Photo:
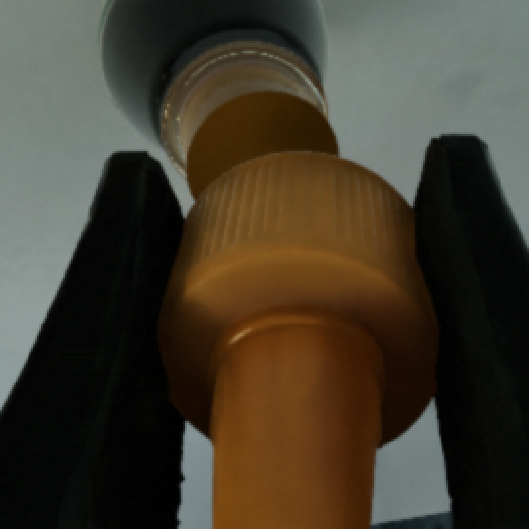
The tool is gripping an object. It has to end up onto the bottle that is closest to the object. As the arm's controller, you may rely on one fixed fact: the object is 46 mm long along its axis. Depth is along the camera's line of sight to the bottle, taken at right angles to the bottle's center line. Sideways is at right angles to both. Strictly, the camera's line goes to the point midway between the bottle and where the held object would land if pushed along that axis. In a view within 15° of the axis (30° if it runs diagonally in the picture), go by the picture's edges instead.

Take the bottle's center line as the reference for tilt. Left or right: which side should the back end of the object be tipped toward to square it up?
Right

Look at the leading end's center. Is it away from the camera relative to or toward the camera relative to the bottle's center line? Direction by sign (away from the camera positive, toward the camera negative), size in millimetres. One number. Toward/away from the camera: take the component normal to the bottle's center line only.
-0.4

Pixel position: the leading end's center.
(301, 260)

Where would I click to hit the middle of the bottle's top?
(264, 165)

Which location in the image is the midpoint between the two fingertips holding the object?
(295, 183)

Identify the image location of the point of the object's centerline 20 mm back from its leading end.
(297, 373)

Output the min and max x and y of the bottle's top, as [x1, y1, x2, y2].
[185, 90, 339, 234]

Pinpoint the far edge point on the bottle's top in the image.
(290, 228)

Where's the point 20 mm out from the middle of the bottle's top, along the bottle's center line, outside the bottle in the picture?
(288, 224)

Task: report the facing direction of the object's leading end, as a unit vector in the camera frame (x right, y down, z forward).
[0.06, -0.47, 0.88]

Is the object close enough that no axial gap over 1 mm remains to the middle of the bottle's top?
No

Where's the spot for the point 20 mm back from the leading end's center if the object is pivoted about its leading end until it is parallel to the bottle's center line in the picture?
(343, 362)

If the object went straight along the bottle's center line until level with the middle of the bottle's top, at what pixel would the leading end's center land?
(261, 164)
